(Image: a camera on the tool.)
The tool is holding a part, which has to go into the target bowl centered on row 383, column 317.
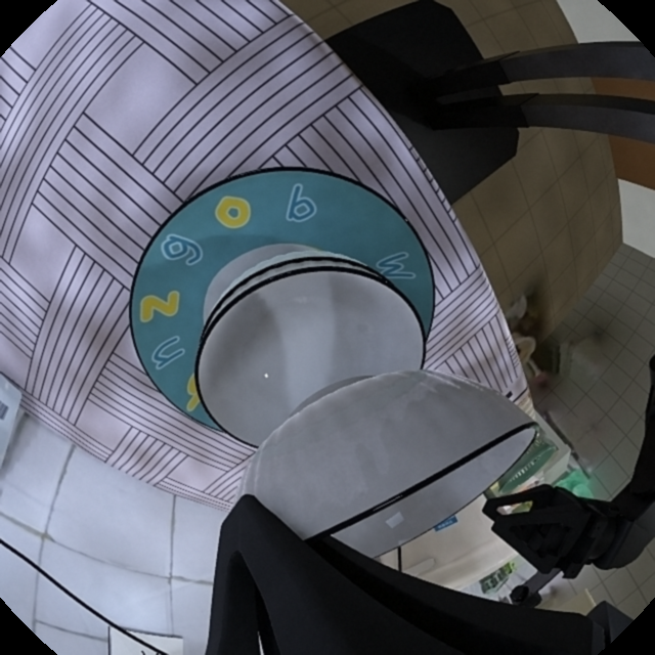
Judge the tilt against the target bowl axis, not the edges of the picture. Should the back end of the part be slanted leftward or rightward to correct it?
It should be slanted leftward.
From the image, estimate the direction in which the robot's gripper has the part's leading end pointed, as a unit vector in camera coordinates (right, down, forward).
[-0.36, -0.56, 0.75]
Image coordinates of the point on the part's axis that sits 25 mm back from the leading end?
(367, 467)
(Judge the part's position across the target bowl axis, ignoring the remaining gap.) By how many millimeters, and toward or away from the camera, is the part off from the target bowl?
5.0 mm away from the camera.
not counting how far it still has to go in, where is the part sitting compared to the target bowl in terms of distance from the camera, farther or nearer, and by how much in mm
farther, 5.0 mm
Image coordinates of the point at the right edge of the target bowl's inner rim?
(423, 344)
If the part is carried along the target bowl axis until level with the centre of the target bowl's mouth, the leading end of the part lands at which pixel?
(329, 386)
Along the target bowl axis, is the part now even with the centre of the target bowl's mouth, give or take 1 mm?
no
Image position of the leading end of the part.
(342, 421)
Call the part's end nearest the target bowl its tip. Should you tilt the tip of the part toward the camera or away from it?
away
